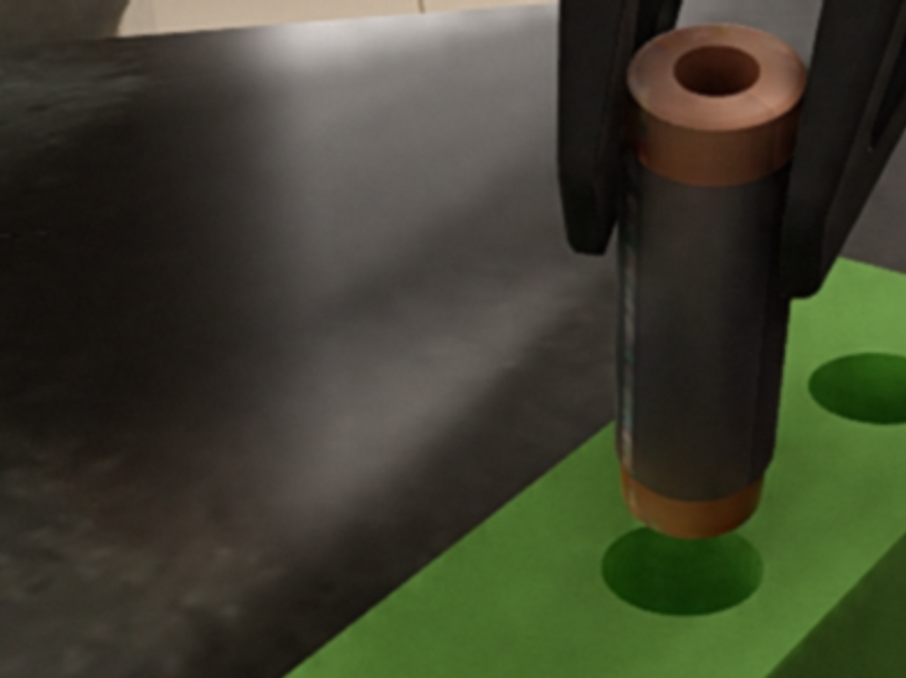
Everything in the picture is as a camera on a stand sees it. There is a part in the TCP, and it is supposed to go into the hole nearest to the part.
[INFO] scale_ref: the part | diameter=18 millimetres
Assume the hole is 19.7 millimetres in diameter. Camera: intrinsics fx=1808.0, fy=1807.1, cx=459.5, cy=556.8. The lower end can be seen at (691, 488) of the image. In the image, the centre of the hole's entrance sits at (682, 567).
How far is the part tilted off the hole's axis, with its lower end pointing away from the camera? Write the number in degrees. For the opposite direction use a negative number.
14.7
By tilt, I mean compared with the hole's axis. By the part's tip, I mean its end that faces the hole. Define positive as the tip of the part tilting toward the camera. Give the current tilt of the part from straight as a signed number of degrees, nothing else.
-14.7
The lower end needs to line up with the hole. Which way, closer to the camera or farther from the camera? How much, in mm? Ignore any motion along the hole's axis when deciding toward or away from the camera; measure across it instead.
Farther, 2.2 mm
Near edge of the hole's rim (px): (680, 616)
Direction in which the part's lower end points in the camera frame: [0.06, 0.64, 0.77]
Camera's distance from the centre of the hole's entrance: 22.2 cm
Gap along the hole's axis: 13.0 mm
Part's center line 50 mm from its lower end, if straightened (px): (703, 72)
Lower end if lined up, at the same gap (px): (684, 477)
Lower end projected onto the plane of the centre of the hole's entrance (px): (688, 578)
